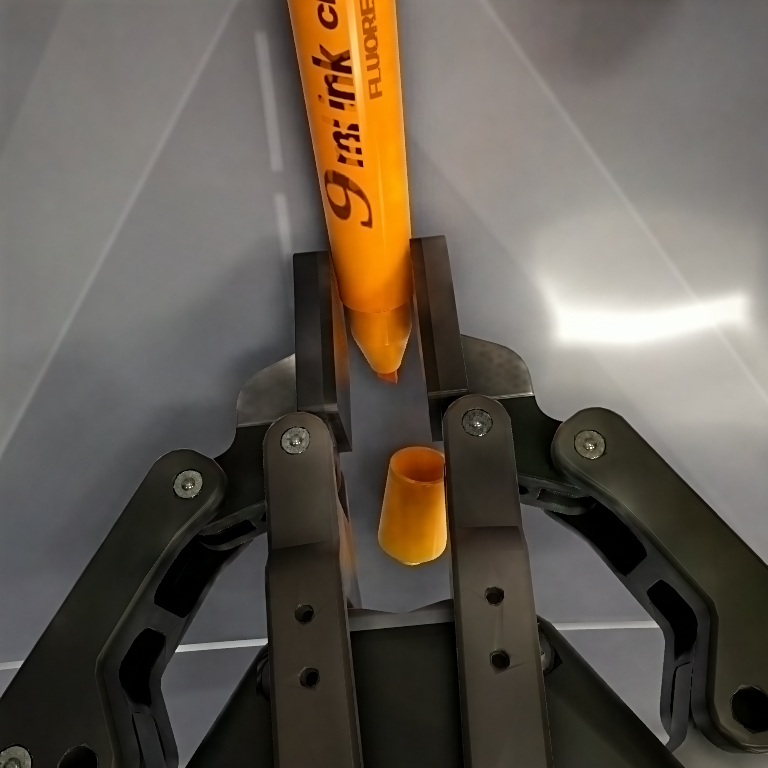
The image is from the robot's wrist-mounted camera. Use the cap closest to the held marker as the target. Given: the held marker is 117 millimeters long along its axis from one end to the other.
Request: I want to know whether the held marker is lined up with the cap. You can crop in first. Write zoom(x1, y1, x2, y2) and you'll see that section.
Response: zoom(250, 220, 560, 530)
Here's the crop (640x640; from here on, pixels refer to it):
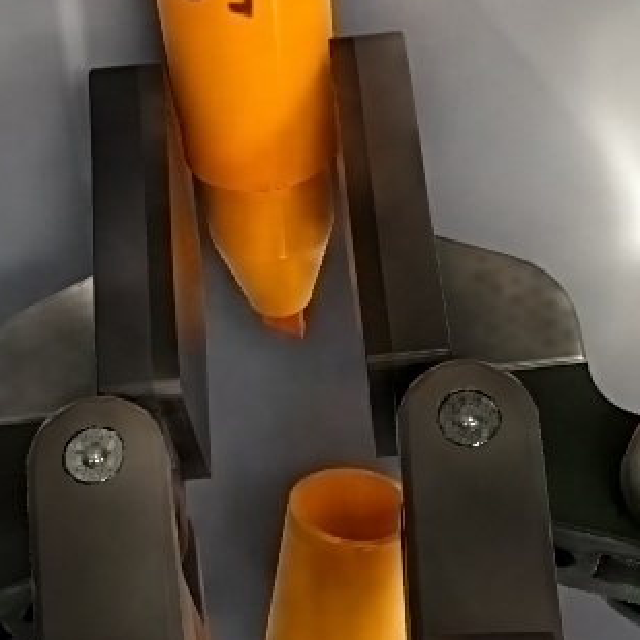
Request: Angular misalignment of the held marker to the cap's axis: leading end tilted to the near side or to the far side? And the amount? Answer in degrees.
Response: far side, 11 degrees
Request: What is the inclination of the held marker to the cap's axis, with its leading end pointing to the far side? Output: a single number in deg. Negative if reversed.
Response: +11
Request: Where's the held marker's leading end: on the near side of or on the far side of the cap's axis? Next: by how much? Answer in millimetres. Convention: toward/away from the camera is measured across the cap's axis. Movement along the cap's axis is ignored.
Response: far side, 6.2 mm
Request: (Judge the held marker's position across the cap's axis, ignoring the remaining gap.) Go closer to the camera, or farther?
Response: Closer.
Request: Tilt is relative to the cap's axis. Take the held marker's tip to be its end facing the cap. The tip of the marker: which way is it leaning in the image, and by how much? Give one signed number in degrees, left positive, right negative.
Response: -9°
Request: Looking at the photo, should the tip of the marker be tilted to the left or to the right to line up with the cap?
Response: To the left.
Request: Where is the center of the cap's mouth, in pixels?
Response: (354, 505)
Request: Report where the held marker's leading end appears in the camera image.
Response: (289, 331)
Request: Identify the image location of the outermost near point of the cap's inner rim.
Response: (351, 540)
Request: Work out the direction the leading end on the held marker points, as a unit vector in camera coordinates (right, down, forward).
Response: [0.10, 0.75, 0.65]
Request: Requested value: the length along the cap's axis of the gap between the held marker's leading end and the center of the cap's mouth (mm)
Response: 19.5 mm
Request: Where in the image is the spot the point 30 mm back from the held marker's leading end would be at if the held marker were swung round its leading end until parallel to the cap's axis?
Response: (312, 92)
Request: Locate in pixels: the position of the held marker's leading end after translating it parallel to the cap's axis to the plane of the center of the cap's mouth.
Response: (276, 466)
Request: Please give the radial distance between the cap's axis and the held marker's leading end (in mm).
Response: 11.8 mm
